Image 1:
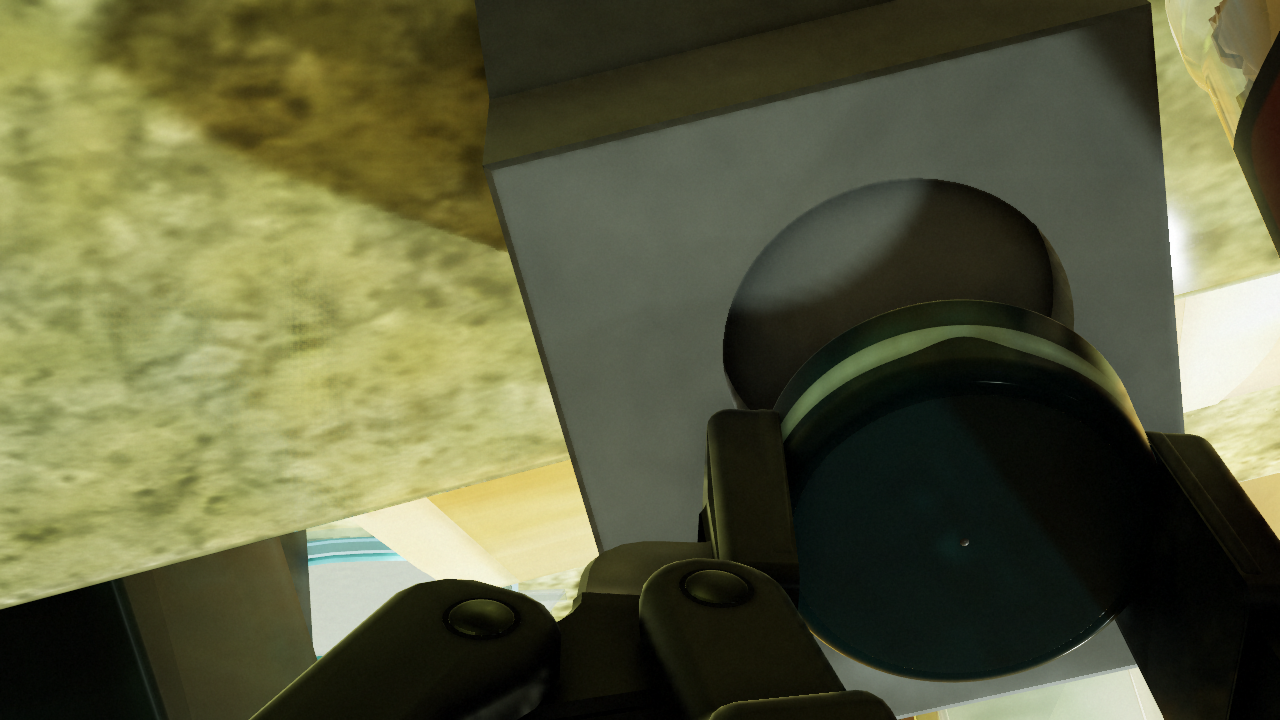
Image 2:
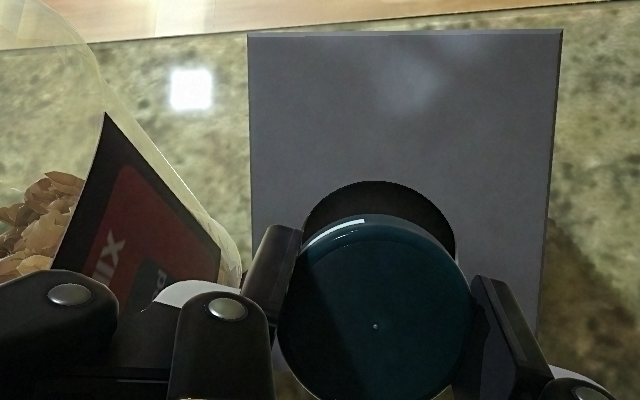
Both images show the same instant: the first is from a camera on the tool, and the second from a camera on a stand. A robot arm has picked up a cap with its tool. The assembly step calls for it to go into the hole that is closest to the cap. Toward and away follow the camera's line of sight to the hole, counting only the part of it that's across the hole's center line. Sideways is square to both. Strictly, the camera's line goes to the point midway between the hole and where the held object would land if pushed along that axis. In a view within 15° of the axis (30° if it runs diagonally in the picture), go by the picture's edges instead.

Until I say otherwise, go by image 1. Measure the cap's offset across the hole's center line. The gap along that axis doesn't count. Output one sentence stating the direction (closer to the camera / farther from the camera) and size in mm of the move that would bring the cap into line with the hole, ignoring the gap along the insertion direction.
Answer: Move it 0.7 mm farther from the camera.

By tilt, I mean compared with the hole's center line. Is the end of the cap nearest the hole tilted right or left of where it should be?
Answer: right

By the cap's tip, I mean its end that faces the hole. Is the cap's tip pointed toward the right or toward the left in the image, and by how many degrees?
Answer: Toward the right, 7°

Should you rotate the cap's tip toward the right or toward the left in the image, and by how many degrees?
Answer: Toward the left, 7°
